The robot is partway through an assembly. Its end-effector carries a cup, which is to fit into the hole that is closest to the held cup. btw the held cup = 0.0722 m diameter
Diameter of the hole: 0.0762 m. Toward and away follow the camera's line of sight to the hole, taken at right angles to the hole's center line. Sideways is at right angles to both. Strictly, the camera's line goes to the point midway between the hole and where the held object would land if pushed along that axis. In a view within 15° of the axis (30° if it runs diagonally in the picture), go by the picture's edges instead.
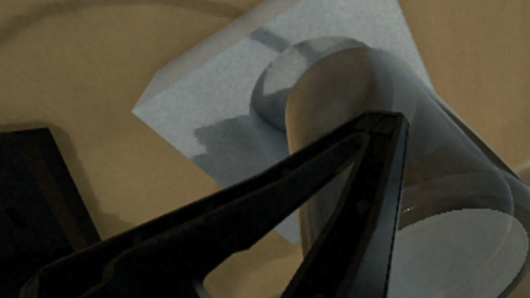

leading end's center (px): (355, 113)
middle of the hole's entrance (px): (326, 108)
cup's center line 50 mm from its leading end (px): (389, 183)
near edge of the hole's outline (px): (287, 48)
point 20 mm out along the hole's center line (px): (338, 129)
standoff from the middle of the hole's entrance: 4.3 mm
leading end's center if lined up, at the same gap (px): (328, 112)
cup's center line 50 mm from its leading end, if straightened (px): (403, 180)
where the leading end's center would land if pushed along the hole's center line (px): (352, 109)
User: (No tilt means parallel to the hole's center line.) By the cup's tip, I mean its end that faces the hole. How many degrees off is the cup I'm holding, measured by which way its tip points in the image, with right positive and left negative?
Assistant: 5°
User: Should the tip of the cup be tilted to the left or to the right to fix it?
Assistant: The tip should be tilted to the left.
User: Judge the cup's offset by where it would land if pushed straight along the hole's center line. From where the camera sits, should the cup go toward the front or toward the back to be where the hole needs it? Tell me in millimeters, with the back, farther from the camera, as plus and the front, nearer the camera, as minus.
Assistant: -9.6 mm
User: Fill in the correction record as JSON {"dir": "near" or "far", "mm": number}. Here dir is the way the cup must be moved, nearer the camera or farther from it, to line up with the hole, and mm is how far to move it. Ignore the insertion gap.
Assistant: {"dir": "near", "mm": 9.6}
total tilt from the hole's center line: 6°
